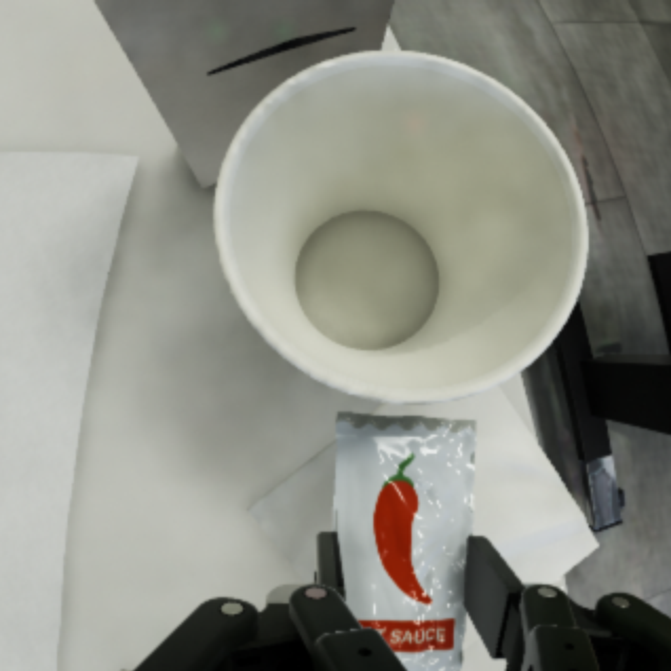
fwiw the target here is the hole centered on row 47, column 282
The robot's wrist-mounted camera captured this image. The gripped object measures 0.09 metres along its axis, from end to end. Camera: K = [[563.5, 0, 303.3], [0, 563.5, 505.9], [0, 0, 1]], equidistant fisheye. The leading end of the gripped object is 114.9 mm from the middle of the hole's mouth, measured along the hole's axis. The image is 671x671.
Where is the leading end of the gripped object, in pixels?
[408, 415]
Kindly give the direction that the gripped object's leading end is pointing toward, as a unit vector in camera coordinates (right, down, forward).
[0.03, -1.00, -0.07]
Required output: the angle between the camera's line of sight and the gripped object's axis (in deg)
85 deg
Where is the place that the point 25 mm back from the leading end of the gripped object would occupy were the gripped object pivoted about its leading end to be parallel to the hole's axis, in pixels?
[434, 490]
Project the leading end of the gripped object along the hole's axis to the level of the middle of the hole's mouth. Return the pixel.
[270, 83]
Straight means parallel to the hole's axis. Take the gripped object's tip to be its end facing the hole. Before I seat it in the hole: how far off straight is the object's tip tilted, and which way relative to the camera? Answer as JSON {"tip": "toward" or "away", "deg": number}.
{"tip": "away", "deg": 14}
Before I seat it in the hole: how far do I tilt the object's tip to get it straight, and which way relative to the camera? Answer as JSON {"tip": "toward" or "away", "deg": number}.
{"tip": "toward", "deg": 14}
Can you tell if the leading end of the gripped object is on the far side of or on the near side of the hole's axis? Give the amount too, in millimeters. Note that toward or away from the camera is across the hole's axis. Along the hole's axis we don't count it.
far side, 19.1 mm
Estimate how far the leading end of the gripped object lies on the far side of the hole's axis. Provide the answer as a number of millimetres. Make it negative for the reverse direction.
19.1
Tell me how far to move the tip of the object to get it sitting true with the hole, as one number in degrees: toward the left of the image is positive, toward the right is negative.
21°
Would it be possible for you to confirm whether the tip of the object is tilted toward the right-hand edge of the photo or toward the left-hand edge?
It is tilted toward the right-hand edge.
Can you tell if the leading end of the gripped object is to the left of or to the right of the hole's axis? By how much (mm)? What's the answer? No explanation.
left, 7.9 mm
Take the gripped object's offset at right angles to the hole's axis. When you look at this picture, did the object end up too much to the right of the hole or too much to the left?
left
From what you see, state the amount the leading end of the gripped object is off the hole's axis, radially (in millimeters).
20.6 mm
